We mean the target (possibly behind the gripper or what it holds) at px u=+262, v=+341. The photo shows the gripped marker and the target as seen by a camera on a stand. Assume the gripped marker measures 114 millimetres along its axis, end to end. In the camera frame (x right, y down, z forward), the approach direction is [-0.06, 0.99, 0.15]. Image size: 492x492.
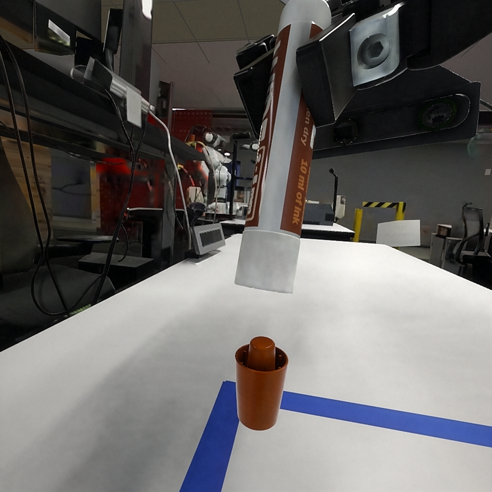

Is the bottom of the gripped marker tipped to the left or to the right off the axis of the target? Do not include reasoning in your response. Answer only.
left
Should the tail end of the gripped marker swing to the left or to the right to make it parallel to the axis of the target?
left
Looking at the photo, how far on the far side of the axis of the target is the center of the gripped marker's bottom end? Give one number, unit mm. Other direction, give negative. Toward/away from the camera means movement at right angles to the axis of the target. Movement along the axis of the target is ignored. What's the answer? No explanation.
-9
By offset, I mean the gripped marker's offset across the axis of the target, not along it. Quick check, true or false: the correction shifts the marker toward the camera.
False
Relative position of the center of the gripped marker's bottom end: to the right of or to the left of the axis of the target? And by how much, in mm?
left, 1 mm
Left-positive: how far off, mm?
1 mm
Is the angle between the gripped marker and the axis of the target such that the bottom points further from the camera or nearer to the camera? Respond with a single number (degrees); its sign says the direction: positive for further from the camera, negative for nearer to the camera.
-16
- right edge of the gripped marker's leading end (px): x=292, y=293
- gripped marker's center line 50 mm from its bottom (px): x=287, y=133
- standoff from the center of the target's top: 22 mm
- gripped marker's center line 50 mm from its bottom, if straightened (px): x=275, y=112
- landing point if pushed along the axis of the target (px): x=258, y=355
